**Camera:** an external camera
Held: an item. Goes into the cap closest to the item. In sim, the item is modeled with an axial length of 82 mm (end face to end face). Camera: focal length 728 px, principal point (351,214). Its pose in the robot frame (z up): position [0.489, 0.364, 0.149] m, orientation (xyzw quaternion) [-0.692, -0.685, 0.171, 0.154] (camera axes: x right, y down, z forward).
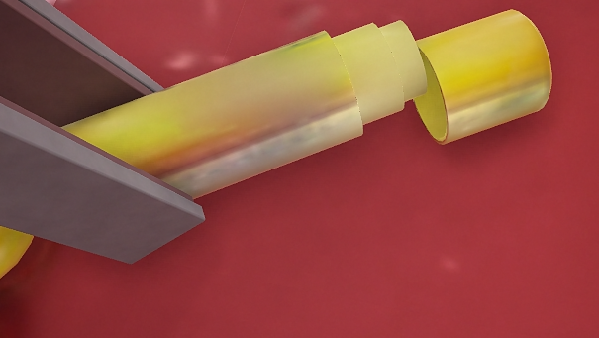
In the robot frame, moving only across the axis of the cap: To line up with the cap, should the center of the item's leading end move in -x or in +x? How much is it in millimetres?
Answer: 5.6 mm +x

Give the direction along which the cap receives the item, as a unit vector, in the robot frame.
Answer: [-0.36, 0.93, 0.00]

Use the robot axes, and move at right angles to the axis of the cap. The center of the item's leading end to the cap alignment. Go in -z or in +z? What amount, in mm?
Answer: 6.5 mm -z

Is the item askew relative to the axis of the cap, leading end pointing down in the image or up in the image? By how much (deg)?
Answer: 2° up

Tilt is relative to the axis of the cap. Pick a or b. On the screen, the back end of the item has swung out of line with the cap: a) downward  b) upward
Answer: a

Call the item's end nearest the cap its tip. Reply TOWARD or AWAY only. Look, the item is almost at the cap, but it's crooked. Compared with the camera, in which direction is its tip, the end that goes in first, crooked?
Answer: TOWARD

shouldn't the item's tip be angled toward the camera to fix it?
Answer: no

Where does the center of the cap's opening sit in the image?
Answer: (426,93)

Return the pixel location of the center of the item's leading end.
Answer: (411,57)

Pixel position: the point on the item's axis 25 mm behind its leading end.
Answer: (306,97)

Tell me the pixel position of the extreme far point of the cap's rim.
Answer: (413,96)

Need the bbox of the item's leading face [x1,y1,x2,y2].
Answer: [396, 19, 427, 94]

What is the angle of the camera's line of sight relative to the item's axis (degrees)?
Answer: 77

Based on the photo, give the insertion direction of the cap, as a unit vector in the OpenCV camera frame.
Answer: [0.93, -0.34, 0.14]

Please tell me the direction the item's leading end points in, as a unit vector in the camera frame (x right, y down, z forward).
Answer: [0.93, -0.36, 0.08]

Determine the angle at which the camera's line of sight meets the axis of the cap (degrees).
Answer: 73

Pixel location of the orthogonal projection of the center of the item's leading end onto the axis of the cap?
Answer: (420,95)

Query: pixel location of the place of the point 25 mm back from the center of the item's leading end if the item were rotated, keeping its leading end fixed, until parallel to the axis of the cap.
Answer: (306,92)

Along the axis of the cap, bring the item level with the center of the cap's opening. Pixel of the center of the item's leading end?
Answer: (417,55)

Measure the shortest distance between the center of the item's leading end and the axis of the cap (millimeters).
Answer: 8.9
